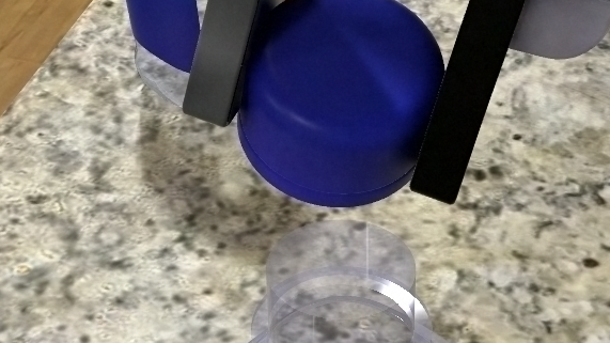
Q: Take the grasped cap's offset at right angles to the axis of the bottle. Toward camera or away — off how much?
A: 1 mm away from the camera.

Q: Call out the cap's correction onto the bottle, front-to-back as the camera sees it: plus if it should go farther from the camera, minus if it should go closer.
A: -1 mm

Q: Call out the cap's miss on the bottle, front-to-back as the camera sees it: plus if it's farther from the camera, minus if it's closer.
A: +1 mm

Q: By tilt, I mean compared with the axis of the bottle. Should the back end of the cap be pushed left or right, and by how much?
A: Left, 8°

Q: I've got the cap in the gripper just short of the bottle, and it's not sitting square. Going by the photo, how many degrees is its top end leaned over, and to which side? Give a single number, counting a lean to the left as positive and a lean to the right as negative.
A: -8°

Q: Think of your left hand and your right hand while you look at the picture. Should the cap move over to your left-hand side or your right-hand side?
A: It should move over to the right-hand side.

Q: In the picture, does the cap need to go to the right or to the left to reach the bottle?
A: It needs to go to the right.

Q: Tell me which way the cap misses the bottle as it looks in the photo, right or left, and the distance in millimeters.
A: Left, 1 millimeter

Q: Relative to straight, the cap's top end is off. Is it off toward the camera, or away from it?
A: toward

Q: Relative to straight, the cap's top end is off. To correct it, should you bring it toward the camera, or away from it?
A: away
